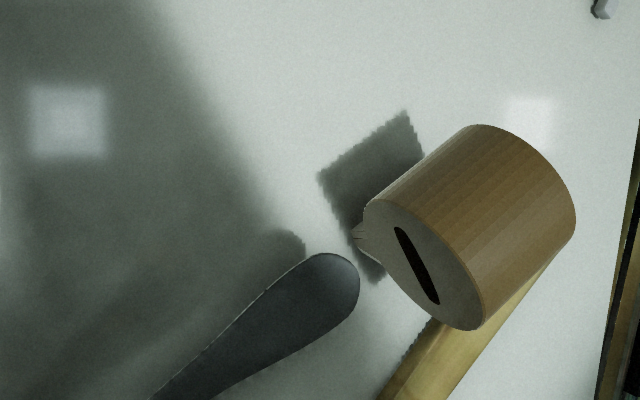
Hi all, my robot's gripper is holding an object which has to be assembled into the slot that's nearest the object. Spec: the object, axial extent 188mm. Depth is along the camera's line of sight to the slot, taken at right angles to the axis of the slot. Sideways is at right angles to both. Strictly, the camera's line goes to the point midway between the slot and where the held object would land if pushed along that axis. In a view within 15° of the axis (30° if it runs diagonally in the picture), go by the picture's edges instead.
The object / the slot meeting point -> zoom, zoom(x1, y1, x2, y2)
zoom(110, 40, 470, 400)
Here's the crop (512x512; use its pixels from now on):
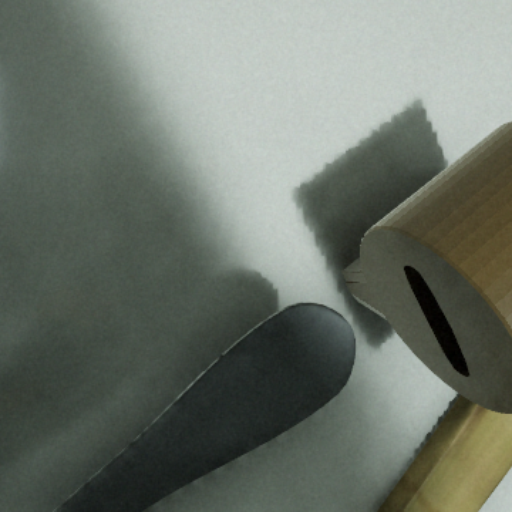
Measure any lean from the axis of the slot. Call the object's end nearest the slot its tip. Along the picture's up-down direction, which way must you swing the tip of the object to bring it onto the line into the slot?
Upward
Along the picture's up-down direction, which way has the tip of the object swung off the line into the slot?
Downward
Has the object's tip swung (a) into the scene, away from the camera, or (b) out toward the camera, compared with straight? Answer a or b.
b
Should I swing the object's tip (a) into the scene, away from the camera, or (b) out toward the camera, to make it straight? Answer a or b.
a
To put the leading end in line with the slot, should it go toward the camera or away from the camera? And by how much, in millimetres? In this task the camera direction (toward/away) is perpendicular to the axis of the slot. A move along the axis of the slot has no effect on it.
toward, 1.1 mm
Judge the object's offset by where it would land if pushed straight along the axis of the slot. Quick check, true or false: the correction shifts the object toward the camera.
True
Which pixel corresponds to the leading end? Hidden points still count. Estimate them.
(349, 325)
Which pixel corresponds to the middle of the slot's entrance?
(438, 323)
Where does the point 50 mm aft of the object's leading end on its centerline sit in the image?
(123, 487)
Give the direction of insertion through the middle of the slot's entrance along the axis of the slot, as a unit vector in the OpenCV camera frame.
[0.75, -0.57, 0.33]
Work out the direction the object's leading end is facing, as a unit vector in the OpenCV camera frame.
[0.81, -0.55, 0.22]
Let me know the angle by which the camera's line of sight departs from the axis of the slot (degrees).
67.5 degrees
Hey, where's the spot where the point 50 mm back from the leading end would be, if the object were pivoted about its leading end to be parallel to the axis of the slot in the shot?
(134, 505)
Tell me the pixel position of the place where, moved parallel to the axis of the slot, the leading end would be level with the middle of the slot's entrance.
(400, 282)
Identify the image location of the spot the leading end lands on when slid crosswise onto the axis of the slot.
(387, 367)
